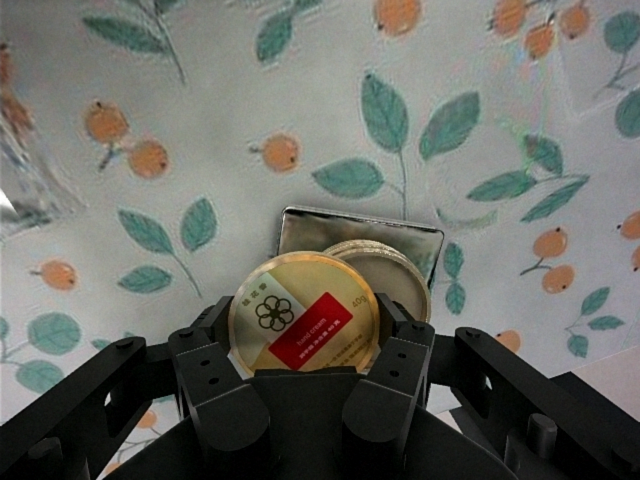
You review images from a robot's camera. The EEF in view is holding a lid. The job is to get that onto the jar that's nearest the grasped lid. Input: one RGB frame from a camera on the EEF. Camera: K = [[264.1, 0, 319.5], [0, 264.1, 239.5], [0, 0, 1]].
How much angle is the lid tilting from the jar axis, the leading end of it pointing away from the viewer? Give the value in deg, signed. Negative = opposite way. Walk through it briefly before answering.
If it were straight, the lid would be seen about 31° from end-on
It's seen about 27° from end-on
Its back end leans 31 - 27 = 4° toward the viewer, so its leading end points away from the viewer
=> 4
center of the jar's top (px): [365, 315]
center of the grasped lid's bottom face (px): [305, 321]
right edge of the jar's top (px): [432, 301]
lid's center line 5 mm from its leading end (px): [305, 326]
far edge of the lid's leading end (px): [320, 384]
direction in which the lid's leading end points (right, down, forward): [-0.06, -0.17, 0.98]
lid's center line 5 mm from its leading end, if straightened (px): [305, 327]
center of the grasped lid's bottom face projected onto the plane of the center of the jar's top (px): [305, 318]
